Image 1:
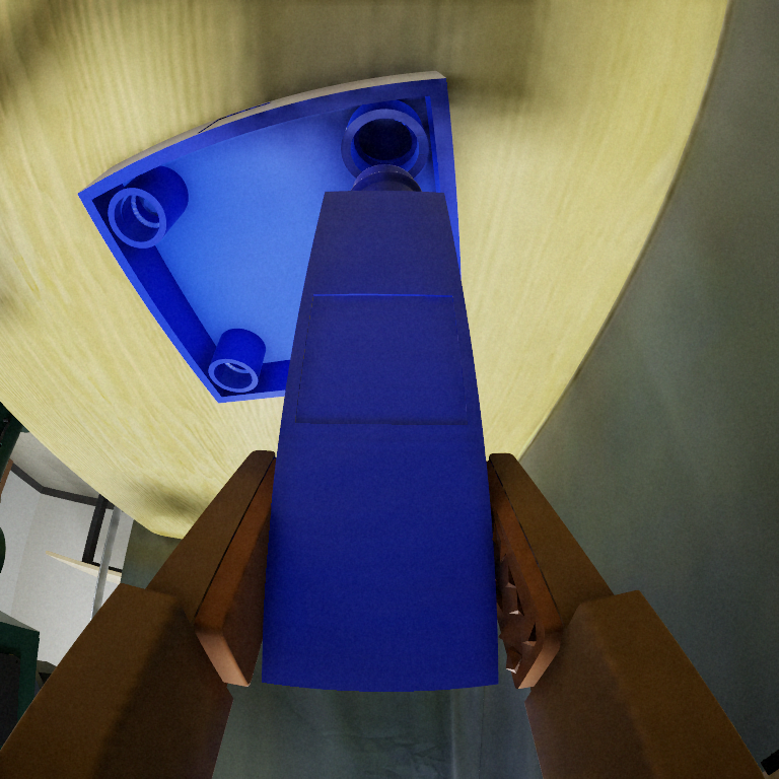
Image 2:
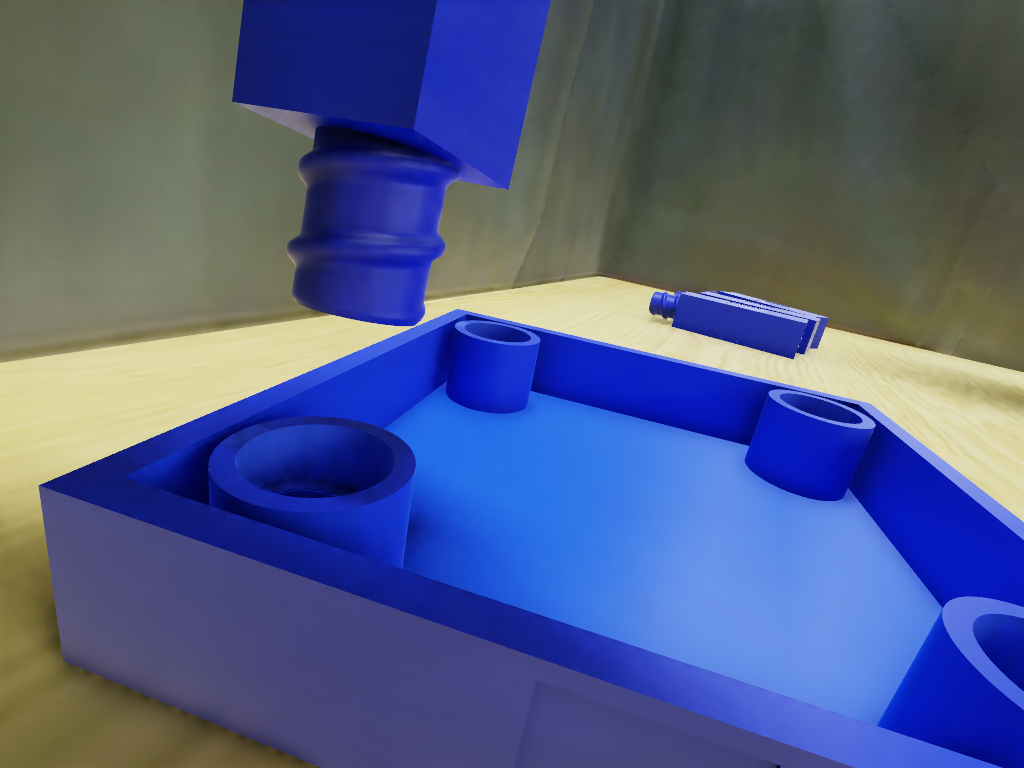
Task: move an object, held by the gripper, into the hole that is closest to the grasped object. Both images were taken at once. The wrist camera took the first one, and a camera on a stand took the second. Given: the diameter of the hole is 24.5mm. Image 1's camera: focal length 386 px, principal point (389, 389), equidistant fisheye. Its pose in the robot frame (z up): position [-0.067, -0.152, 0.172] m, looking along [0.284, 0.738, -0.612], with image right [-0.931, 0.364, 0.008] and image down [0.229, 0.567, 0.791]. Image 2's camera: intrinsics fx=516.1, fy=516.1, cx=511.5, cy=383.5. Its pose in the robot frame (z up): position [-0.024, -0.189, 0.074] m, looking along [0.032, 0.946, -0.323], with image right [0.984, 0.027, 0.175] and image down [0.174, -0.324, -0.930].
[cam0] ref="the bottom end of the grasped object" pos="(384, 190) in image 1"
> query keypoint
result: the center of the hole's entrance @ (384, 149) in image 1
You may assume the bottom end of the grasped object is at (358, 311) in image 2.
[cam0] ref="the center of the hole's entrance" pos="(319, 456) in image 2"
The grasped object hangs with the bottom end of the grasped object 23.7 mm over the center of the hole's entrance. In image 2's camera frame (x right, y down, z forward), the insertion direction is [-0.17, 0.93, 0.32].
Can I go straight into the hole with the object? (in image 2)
Not yet. Tilt the object's rear end 5° left and 6° toward the camera, pivoting on its leading end. Move the object 4.5 mm left and 5.4 mm toward the camera. Then guide it straight in.
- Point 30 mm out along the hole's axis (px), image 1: (384, 177)
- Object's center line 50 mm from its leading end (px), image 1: (382, 303)
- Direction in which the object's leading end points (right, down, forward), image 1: [0.00, -0.87, 0.50]
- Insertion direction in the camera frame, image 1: [-0.01, -0.79, 0.61]
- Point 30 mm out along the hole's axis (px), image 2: (330, 275)
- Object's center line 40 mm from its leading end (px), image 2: (405, 44)
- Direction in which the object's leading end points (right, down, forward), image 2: [-0.23, 0.95, 0.20]
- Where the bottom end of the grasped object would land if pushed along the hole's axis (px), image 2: (348, 442)
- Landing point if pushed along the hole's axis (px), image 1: (384, 167)
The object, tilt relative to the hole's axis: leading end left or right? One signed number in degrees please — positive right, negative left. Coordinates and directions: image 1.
0
